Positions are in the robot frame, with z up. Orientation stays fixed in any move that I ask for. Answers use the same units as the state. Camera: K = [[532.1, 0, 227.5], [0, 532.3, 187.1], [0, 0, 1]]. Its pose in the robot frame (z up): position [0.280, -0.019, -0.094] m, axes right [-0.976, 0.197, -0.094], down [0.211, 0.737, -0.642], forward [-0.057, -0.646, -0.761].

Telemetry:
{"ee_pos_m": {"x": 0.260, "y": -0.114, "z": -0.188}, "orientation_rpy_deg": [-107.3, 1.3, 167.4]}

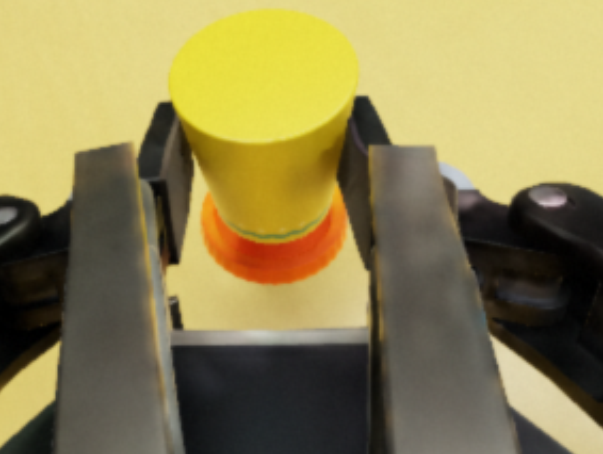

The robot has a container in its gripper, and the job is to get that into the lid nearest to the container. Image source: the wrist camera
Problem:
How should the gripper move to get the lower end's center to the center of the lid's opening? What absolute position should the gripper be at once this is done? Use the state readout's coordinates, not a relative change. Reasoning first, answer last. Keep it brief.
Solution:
Now at {"x": 0.260, "y": -0.114, "z": -0.188}
Move by {"x": -0.002, "y": -0.009, "z": -0.019}
x: 0.260 - 0.002 = 0.258
y: -0.114 - 0.009 = -0.123
z: -0.188 - 0.019 = -0.207
Answer: {"x": 0.258, "y": -0.123, "z": -0.207}

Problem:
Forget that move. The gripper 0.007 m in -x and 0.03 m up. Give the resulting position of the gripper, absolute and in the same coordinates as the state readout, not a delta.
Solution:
{"x": 0.253, "y": -0.114, "z": -0.158}
